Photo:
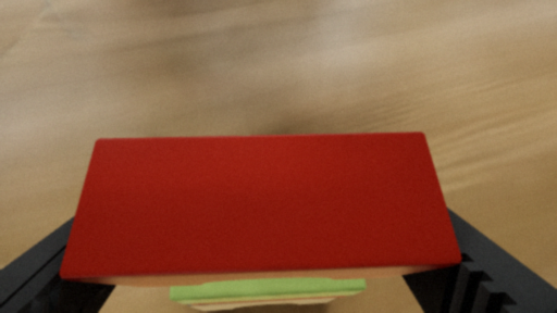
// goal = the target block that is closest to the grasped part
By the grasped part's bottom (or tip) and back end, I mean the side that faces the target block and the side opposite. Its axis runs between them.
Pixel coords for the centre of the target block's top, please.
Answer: [267, 244]
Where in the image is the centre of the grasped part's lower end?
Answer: [266, 232]
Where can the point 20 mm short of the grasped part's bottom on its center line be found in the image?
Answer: [265, 211]
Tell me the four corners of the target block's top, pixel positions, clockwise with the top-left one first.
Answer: [179, 203], [350, 197], [368, 290], [166, 301]
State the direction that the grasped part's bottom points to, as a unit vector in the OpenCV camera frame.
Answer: [-0.02, 0.44, 0.90]
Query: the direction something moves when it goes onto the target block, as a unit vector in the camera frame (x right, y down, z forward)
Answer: [-0.02, 0.51, 0.86]
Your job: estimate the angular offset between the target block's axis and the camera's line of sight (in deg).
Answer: 14°
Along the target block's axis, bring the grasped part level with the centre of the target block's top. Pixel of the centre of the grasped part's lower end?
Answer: [267, 251]
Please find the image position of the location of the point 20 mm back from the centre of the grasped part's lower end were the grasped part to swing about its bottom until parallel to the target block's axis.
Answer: [265, 203]
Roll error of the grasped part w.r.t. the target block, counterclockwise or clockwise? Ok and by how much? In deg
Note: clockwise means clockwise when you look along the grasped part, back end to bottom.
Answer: Clockwise, 1°
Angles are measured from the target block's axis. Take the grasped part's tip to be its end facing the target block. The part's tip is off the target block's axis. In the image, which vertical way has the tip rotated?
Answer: Up
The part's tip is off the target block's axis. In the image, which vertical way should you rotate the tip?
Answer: Down
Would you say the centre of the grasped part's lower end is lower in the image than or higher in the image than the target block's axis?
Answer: Lower
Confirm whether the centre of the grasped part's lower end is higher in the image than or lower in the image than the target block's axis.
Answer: Lower
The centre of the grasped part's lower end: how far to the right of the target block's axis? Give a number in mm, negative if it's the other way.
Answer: 0.0
